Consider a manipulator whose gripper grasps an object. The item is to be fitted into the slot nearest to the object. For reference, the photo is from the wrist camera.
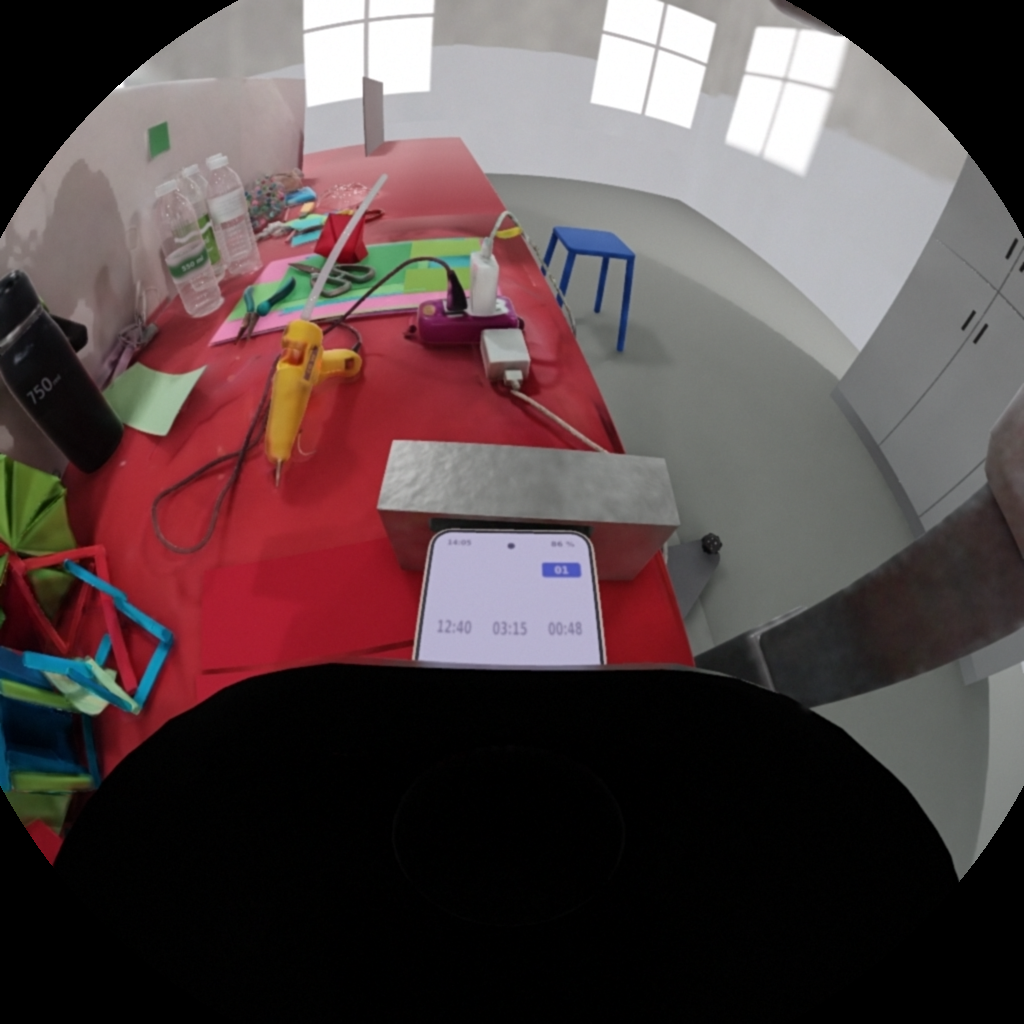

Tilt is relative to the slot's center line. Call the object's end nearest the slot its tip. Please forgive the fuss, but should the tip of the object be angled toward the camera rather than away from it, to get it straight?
Yes

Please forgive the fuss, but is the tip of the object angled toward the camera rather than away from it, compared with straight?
No

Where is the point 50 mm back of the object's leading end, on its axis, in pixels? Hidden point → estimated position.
[509, 627]

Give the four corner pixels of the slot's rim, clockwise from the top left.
[427, 517], [595, 526], [588, 540], [430, 532]

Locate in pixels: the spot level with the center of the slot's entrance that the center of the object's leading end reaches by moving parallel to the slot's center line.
[511, 526]

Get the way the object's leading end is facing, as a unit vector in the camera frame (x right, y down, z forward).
[0.01, -0.76, 0.64]

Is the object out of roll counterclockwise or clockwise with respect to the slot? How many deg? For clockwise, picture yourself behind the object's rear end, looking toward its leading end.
Counterclockwise, 4°

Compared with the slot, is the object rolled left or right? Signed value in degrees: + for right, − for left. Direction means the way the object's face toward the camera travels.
-4

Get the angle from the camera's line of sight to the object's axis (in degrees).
53°

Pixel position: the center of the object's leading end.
[511, 534]

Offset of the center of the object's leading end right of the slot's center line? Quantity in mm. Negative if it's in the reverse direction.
-0.1

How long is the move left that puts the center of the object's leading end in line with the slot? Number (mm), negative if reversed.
-0.1
